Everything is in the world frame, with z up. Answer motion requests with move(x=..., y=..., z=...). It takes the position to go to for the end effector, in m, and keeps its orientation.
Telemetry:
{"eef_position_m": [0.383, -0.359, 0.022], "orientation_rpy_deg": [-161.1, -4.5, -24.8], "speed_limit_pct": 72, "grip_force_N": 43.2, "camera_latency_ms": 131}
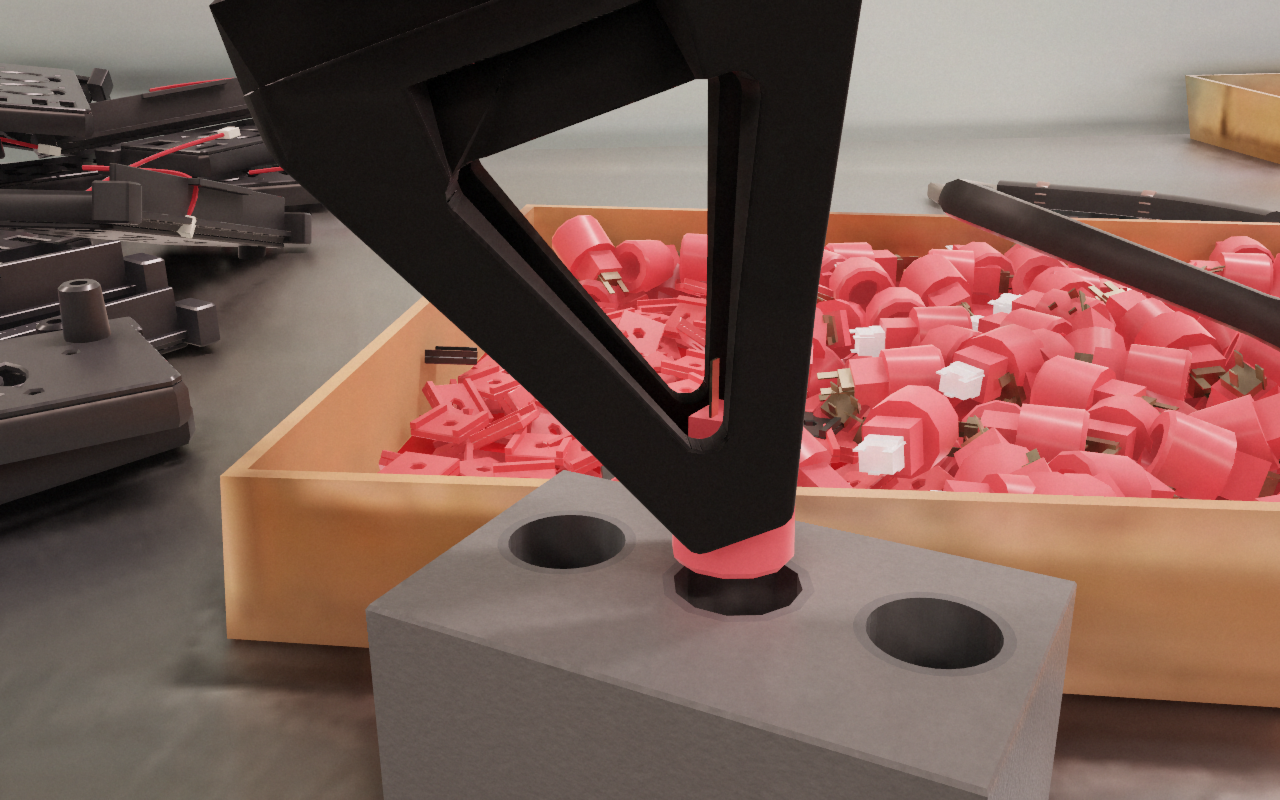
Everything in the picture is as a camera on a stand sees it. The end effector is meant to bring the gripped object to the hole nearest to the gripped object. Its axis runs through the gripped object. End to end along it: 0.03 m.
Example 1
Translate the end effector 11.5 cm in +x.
move(x=0.498, y=-0.359, z=0.022)

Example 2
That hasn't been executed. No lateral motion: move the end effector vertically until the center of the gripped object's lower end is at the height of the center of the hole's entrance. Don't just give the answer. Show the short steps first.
Now at [0.383, -0.359, 0.022]
Move by [0.000, 0.000, -0.002]
x: 0.383 + 0.000 = 0.383
y: -0.359 + 0.000 = -0.359
z: 0.022 - 0.002 = 0.020
=> move(x=0.383, y=-0.359, z=0.020)
